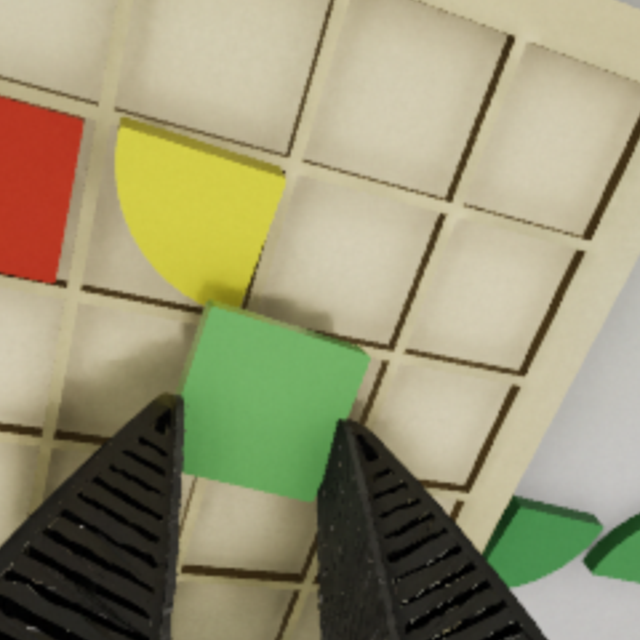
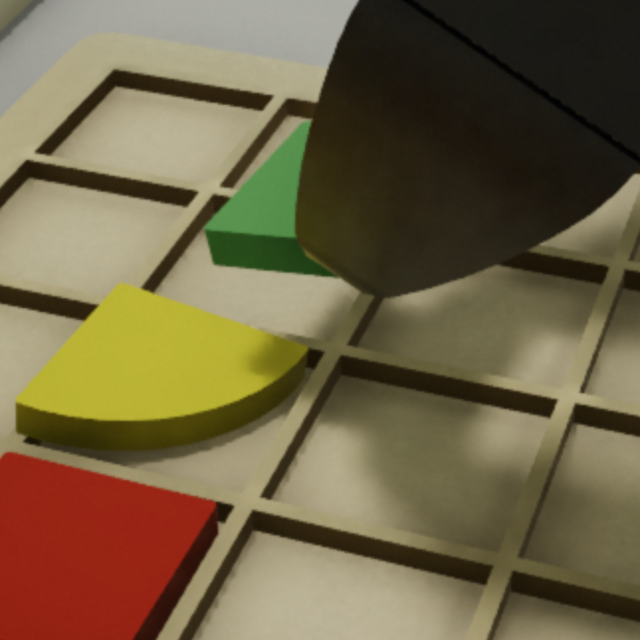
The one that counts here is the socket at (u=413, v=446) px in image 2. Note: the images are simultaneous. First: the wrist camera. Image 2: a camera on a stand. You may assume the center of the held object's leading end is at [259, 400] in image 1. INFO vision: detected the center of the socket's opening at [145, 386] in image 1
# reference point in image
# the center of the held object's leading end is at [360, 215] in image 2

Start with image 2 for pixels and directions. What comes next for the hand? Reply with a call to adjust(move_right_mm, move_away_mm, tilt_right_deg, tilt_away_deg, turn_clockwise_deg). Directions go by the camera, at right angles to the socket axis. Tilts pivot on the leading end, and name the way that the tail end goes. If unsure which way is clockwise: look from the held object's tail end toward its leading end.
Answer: adjust(6.6, -18.1, 10, -3, -6)

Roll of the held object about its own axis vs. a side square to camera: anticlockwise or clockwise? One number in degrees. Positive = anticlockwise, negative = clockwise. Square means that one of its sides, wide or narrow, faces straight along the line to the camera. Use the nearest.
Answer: -30
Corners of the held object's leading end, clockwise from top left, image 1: [207, 298], [362, 347], [305, 489], [154, 454]
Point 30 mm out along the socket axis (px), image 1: [151, 483]
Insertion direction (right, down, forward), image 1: [-0.22, -0.50, 0.84]
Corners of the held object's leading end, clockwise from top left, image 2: [310, 154], [504, 167], [418, 286], [210, 264]
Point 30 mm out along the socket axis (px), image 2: [419, 230]
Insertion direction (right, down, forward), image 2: [0.00, 0.80, 0.60]
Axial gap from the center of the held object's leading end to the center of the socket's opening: 20.3 mm
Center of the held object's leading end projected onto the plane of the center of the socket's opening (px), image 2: [360, 352]
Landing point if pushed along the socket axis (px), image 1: [242, 344]

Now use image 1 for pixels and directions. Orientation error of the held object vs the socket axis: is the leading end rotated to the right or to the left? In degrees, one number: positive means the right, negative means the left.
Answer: -3
